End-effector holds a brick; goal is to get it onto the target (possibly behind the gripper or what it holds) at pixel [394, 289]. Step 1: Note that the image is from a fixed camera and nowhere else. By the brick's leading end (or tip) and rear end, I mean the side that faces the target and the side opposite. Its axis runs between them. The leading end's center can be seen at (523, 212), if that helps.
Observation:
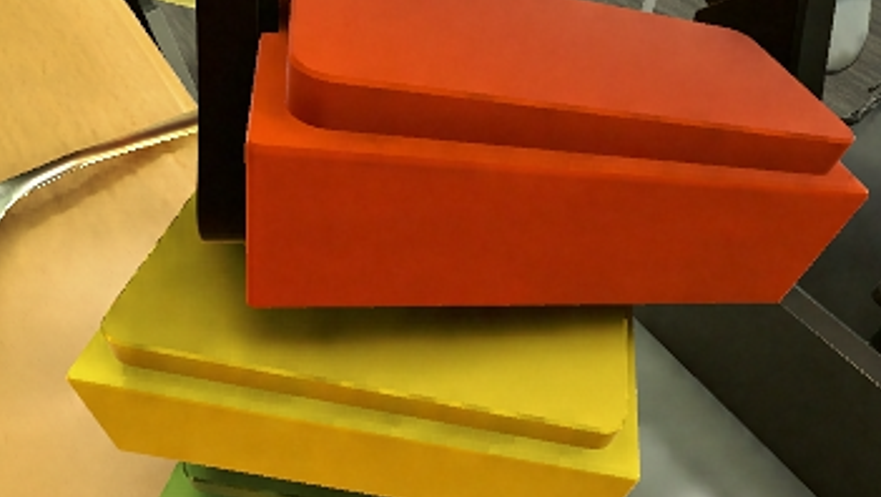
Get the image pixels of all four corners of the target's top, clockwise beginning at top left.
(205, 171), (626, 253), (632, 438), (82, 338)
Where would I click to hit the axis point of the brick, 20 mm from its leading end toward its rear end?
(575, 76)
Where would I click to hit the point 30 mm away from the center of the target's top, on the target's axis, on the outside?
(402, 81)
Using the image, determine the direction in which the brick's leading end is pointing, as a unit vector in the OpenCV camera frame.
[-0.27, 0.74, 0.62]
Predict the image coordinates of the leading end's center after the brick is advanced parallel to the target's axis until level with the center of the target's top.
(516, 240)
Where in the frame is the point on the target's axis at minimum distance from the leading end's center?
(395, 260)
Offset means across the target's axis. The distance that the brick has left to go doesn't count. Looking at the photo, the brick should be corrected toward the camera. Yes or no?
Yes
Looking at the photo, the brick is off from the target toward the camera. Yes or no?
No
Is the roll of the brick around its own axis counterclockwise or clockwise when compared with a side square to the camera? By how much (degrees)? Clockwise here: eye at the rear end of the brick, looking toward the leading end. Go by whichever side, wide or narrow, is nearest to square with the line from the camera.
counterclockwise, 28 degrees
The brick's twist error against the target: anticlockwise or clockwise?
The twist error is anticlockwise.
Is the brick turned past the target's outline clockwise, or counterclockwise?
counterclockwise
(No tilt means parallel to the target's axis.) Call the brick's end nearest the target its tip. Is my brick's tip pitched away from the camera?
No.
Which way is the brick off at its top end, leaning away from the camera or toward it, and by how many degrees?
Away from the camera, 6°
